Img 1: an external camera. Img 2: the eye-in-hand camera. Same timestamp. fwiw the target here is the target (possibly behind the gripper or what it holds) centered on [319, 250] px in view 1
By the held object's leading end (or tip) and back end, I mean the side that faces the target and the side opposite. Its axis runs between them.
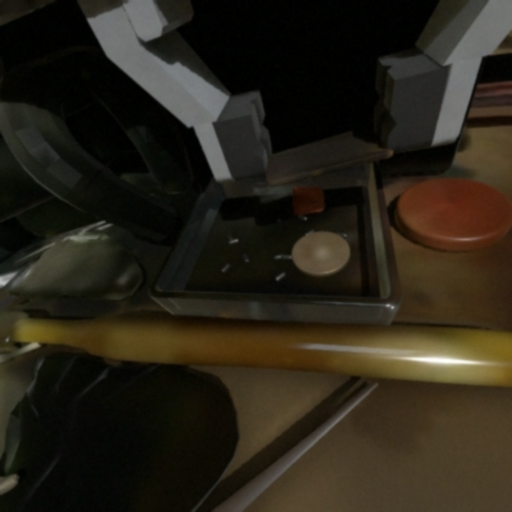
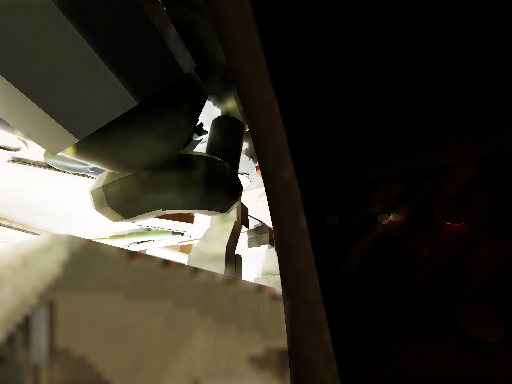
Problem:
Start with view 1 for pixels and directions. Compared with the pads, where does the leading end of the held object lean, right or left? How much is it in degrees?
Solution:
Unclear from this view: somewhere between 9 degrees left and 22 degrees right. A closer look or another angle would help.
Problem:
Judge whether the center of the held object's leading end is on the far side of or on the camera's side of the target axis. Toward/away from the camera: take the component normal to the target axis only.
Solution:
Far side
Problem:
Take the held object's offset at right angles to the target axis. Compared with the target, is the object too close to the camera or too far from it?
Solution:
Too far
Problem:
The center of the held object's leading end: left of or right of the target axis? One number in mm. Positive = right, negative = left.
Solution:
3.0
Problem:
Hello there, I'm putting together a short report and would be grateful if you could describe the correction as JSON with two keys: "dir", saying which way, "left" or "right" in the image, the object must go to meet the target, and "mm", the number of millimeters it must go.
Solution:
{"dir": "left", "mm": 3.0}
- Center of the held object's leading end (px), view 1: (321, 160)
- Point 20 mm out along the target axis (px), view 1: (314, 205)
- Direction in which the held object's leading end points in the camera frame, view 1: [0.25, 0.67, 0.69]
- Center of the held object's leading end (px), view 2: (242, 218)
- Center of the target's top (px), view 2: (237, 182)
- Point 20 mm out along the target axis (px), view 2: (236, 203)
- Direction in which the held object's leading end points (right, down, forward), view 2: [-0.06, -0.82, 0.57]
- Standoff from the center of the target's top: 32.0 mm
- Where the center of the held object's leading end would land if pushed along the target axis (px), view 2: (242, 182)
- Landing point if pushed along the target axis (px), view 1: (327, 242)
